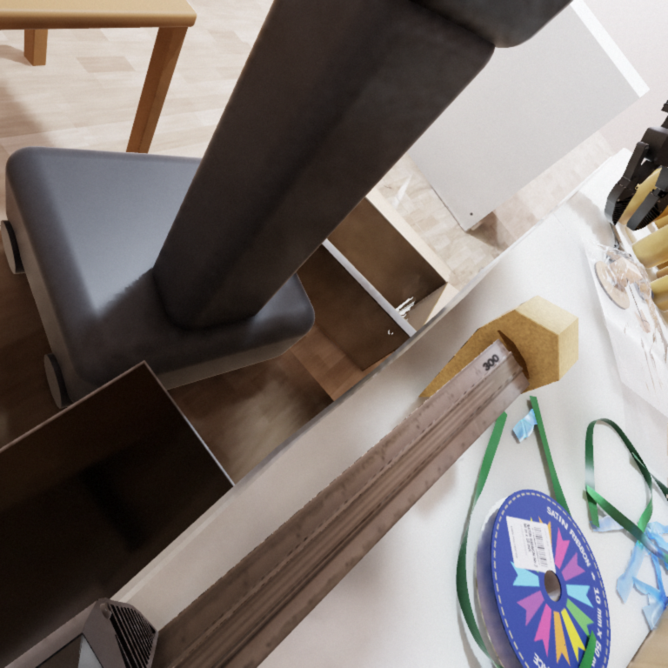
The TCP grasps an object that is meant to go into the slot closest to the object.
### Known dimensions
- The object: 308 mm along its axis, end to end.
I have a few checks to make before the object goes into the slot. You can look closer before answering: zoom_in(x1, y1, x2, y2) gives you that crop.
zoom_in(350, 310, 560, 520)
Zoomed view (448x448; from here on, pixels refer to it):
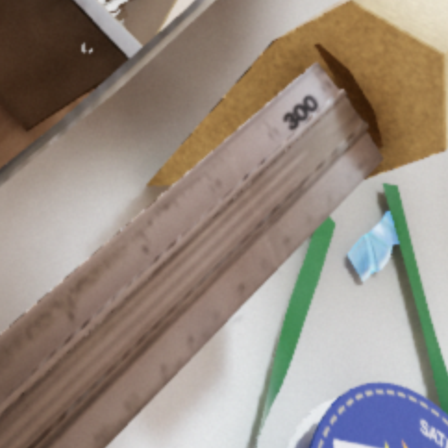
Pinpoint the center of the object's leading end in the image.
(352, 109)
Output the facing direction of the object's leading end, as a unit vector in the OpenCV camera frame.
[0.73, -0.46, 0.51]
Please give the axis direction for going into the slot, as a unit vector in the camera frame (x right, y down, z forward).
[0.68, -0.29, 0.67]
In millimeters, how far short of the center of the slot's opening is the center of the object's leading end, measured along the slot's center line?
4.7 mm
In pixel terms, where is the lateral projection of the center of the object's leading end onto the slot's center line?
(347, 99)
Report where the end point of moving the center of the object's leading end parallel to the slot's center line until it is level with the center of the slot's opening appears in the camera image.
(359, 103)
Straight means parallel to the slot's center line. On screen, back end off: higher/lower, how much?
Lower, 13°
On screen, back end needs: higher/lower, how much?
Higher, 13°
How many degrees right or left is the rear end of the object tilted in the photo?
5° left.
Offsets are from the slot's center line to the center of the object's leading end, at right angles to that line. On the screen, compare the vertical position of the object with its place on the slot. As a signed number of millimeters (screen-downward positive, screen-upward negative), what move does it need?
-2.5 mm
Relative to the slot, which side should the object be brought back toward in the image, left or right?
Left
